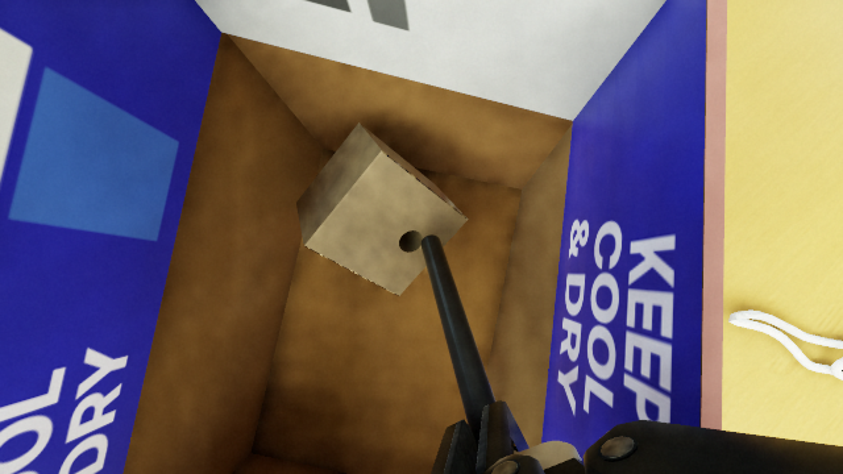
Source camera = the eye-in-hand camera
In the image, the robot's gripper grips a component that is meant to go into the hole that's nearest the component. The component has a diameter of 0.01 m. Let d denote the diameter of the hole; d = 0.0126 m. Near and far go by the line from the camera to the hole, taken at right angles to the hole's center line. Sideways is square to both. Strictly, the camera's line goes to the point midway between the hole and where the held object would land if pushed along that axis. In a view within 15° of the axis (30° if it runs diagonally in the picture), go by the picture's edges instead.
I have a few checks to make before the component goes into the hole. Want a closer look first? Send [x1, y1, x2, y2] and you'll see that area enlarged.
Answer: [340, 160, 480, 300]
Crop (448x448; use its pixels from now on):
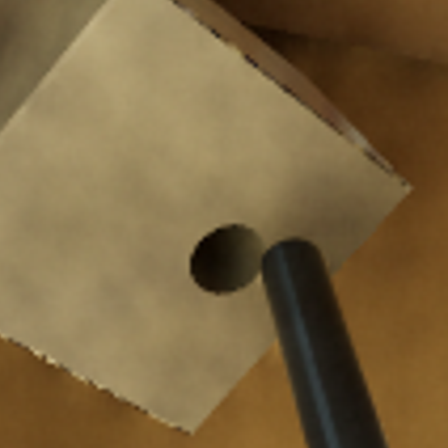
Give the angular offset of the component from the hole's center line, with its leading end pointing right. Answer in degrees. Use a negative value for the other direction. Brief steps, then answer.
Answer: Leading end at (289,256)
30 mm back along its center line: (328,386)
If it were straight, that would be at (368,368)
The difference has a component of 43.7 px left
At about 7.52 px/mm, that's 43.7 / 7.52 = 5.8 mm
Its tail end leans asin(5.8 / 30) = 11° that way, so its leading end points right
=> 11
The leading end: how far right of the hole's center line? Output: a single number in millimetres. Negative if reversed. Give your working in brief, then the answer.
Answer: Leading end at (289,256), hole at (228,259)
Gap along the axis ≈ 7.8 mm
Pushed straight in, it lands at (271,232)
Its miss has a component of 51.3 px right
Scale that way ≈ 6.36 px/mm
Offset = 51.3 / 6.36 = 8.1 mm
=> 8.1
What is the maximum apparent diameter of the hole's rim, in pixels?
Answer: 80 px
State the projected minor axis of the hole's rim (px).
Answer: 65 px
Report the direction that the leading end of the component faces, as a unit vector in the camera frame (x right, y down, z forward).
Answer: [-0.16, -0.57, 0.81]
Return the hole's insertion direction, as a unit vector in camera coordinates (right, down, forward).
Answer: [-0.34, -0.49, 0.81]
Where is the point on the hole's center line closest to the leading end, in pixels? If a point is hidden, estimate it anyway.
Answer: (244,285)
